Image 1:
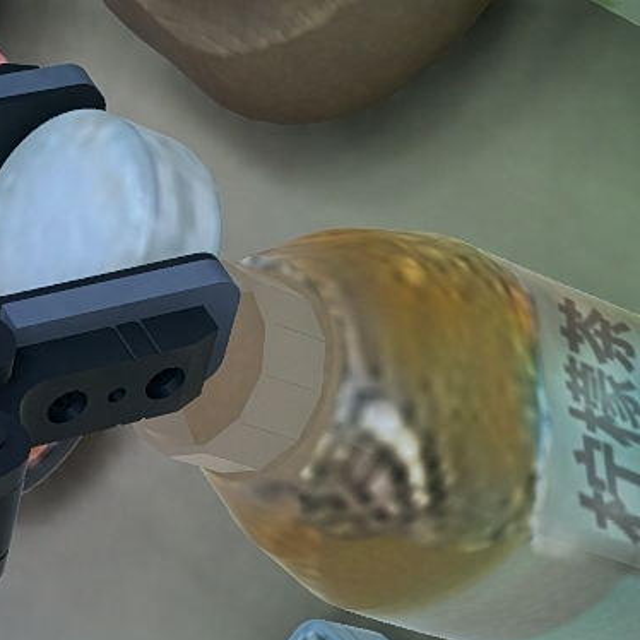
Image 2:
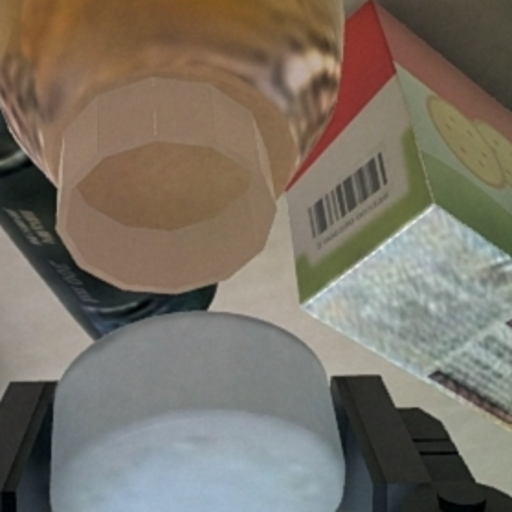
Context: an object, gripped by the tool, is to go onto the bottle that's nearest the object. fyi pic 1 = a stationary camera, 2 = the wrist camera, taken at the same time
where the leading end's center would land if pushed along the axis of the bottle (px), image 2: (183, 277)
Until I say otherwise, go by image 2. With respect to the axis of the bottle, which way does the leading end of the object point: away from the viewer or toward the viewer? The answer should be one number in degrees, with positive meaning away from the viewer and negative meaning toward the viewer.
0
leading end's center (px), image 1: (131, 257)
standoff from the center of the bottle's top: 24 mm
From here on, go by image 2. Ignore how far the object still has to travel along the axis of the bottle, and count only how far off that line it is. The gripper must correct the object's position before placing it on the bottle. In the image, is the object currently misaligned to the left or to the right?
To the right
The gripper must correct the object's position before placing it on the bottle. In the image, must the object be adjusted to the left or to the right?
To the left
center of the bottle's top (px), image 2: (166, 220)
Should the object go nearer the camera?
Yes
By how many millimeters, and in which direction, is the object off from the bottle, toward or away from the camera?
13 mm away from the camera
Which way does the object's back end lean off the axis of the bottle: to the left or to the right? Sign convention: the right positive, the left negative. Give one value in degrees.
1
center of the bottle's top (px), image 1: (194, 357)
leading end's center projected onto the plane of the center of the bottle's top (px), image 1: (234, 293)
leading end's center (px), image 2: (191, 400)
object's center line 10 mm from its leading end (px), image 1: (86, 240)
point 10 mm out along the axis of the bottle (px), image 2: (169, 267)
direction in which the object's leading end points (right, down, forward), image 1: [0.70, 0.23, 0.67]
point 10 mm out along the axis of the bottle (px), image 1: (152, 344)
